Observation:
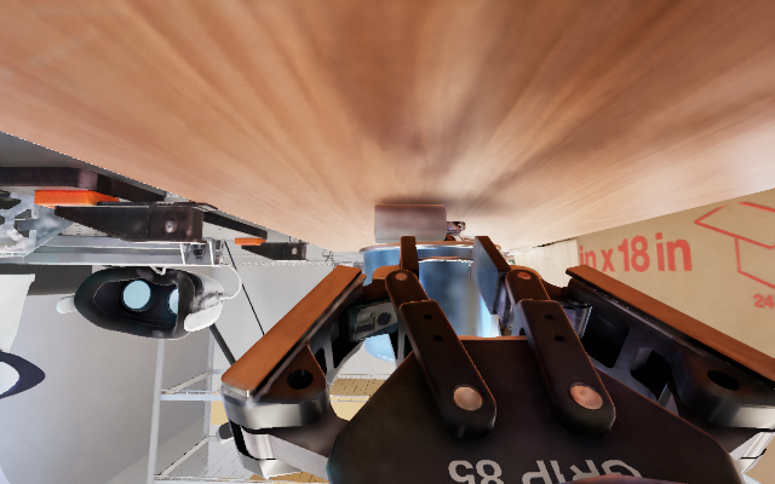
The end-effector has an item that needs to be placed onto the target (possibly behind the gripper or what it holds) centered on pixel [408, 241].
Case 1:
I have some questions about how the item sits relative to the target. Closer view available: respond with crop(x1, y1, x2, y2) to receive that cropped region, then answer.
crop(290, 160, 530, 400)
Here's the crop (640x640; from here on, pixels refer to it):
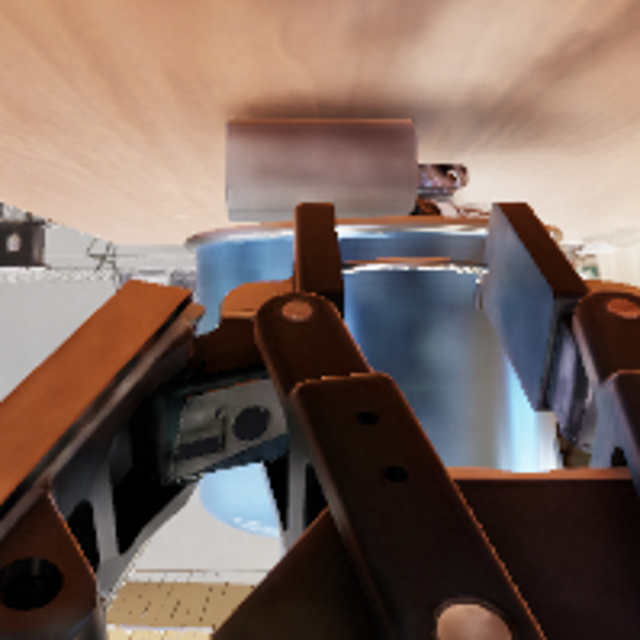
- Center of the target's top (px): (315, 218)
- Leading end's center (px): (368, 237)
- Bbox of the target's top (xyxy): [223, 211, 417, 224]
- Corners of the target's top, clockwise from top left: (223, 211), (417, 211), (396, 224), (226, 223)
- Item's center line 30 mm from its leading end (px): (371, 353)
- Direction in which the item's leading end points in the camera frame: [-0.01, -0.99, 0.12]
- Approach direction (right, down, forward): [0.00, -0.99, 0.11]
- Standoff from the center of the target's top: 0.0052 m
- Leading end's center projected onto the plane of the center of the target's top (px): (368, 218)

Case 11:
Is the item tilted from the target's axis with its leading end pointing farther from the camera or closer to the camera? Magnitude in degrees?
0°

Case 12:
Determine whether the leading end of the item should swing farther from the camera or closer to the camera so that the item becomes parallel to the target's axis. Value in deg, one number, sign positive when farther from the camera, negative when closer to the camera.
0

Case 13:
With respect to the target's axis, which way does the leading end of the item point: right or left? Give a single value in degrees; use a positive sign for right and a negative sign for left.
-1

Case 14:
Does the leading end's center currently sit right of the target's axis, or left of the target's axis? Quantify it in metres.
Right, 0.0137 m

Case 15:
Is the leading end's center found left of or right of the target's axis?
Right
